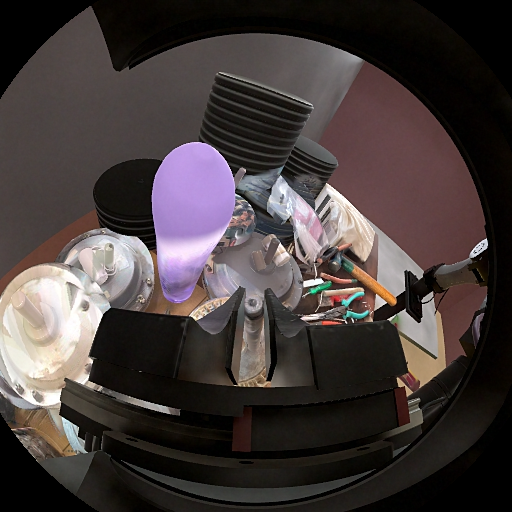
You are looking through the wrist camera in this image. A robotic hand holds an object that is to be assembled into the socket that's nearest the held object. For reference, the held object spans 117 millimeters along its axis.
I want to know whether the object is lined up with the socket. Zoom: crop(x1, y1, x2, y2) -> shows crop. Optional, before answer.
crop(200, 290, 300, 390)
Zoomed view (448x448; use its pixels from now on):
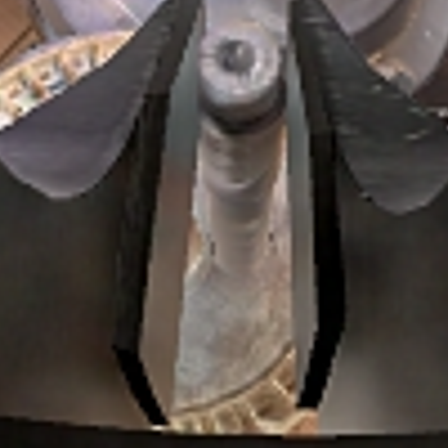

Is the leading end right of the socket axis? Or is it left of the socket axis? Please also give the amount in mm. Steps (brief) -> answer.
Leading end at (239, 251), socket at (154, 239)
Gap along the axis ≈ 16.0 mm
Pushed straight in, it lands at (220, 264)
Its miss has a component of 66.5 px right
Scale that way ≈ 3.6 px/mm
Offset = 66.5 / 3.6 = 18.5 mm
So: right, 18.5 mm

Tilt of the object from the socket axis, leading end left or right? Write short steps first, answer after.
Leading end at (239, 251)
50 mm back along its center line: (239, 195)
If it were straight, that would be at (319, 198)
The difference has a component of 74.9 px left
At about 4.51 px/mm, that's 74.9 / 4.51 = 16.6 mm
Its back end leans asin(16.6 / 50) = 19° that way, so its leading end points right
So: right

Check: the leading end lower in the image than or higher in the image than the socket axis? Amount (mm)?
lower, 5.2 mm
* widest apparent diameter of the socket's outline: 102 px
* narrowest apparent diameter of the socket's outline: 94 px
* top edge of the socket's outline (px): (156, 191)
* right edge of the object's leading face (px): (267, 251)
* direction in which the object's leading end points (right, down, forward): [-0.01, 0.63, 0.78]
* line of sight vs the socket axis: 20 degrees
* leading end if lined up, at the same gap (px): (170, 225)
